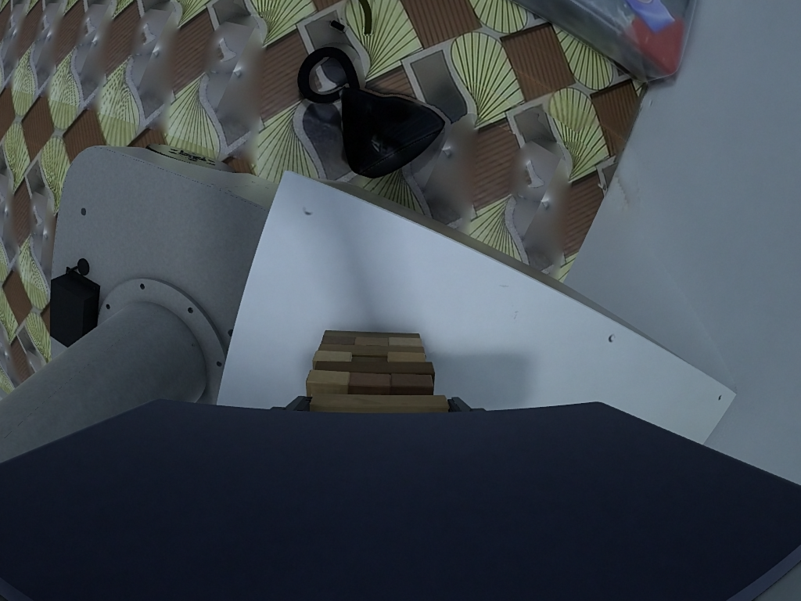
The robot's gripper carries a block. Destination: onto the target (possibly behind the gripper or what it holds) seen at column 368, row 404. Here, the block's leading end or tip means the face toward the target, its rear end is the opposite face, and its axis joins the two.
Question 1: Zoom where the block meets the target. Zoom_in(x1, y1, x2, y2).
zoom_in(280, 310, 470, 500)
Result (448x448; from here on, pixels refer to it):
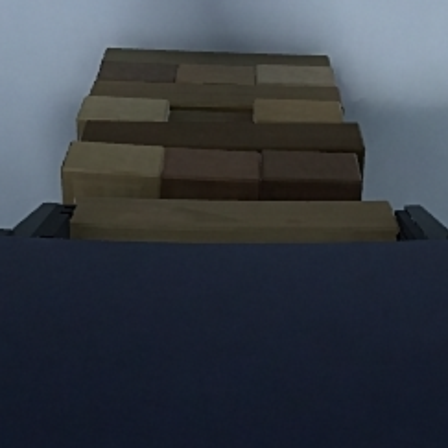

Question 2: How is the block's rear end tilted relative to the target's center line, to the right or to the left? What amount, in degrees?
0.0°

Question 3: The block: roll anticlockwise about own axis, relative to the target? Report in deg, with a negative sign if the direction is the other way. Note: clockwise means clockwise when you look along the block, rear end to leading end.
1.2

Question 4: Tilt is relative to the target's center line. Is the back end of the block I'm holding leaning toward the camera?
Yes.

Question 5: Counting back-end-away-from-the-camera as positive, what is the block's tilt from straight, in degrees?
-6.7 degrees

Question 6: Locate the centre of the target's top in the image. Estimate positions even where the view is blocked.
(209, 221)

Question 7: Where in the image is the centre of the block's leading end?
(232, 244)

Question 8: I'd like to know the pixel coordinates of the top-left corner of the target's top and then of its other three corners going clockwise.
(158, 175), (262, 179), (257, 264), (159, 260)

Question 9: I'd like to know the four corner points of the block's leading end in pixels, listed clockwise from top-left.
(74, 194), (390, 199), (382, 287), (81, 283)

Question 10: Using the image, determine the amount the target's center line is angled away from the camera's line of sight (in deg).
34.4°

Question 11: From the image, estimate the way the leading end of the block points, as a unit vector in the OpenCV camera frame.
[-0.05, -0.20, 0.98]

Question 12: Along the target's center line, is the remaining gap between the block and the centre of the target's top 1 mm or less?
no

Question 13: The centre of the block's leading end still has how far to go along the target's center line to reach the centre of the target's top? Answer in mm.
7.7 mm
